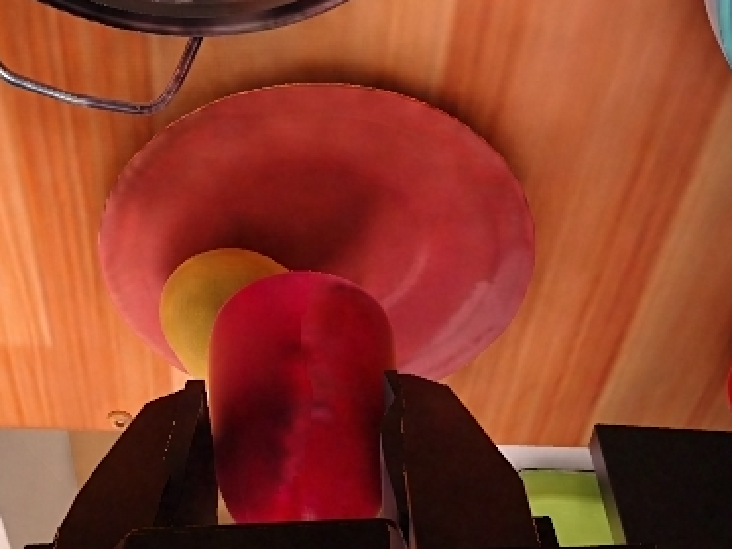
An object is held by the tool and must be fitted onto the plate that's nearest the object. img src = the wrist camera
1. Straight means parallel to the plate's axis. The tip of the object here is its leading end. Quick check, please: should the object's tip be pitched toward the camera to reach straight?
Yes

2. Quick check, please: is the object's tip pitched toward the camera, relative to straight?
No

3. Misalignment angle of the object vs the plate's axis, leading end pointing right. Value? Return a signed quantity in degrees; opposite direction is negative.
-1

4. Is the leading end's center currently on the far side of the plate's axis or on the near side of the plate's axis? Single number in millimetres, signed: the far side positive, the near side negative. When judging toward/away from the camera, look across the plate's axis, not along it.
-4.4

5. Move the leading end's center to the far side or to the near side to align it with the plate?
far side

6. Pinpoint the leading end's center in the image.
(306, 343)

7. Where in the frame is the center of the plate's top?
(318, 262)

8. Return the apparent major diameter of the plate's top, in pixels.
377

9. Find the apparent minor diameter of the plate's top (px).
277

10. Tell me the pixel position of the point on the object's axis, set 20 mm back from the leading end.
(307, 423)

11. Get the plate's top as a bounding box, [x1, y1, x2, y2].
[131, 104, 507, 383]

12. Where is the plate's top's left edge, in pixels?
(128, 259)

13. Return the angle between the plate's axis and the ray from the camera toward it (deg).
44

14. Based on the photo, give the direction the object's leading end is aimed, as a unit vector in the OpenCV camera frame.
[-0.03, -0.63, 0.77]

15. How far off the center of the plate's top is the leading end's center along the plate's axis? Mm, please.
28.1 mm

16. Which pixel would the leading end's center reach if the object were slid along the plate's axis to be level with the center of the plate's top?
(308, 247)

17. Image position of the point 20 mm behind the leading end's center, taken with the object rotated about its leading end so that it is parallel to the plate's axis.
(304, 425)
